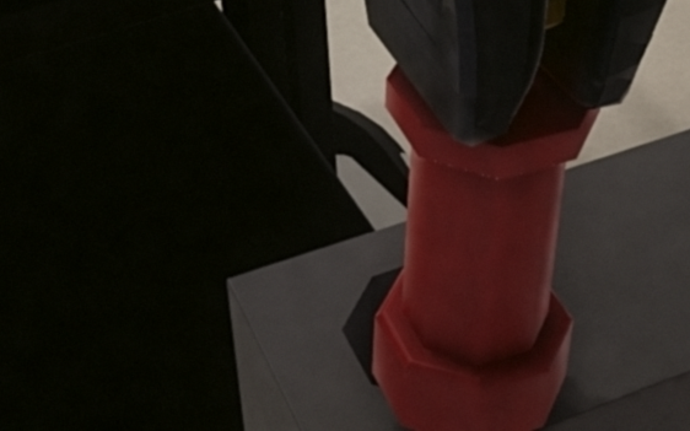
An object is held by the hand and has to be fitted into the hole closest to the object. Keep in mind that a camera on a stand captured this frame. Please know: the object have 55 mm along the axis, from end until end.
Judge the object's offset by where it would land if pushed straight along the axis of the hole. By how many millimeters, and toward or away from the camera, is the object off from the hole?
12.8 mm toward the camera.

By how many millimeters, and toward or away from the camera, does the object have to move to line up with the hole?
12.8 mm away from the camera.

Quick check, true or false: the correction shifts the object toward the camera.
False

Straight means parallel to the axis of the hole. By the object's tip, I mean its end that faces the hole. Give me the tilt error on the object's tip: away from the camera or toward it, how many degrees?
Toward the camera, 1.6°

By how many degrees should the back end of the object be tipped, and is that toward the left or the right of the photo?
4.1°, toward the left.

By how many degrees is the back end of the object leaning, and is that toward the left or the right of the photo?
4.1°, toward the right.

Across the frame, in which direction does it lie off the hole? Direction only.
right
